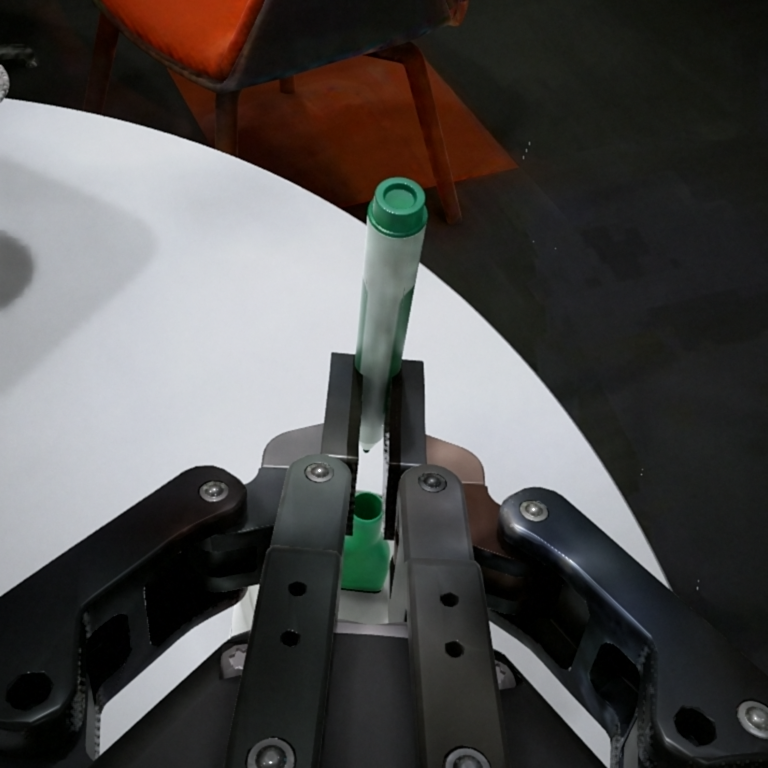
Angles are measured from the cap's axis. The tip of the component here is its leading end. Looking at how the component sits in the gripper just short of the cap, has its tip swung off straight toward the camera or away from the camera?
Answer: Its tip has swung 9.5° away from the camera.
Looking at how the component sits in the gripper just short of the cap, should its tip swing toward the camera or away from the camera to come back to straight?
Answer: Its tip should swing 9.5° toward the camera.
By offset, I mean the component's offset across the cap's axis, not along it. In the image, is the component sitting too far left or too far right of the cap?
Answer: Left
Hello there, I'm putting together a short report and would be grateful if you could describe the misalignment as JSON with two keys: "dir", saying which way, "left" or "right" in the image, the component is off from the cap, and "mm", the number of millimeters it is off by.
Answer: {"dir": "left", "mm": 2}
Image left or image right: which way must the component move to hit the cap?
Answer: Image right
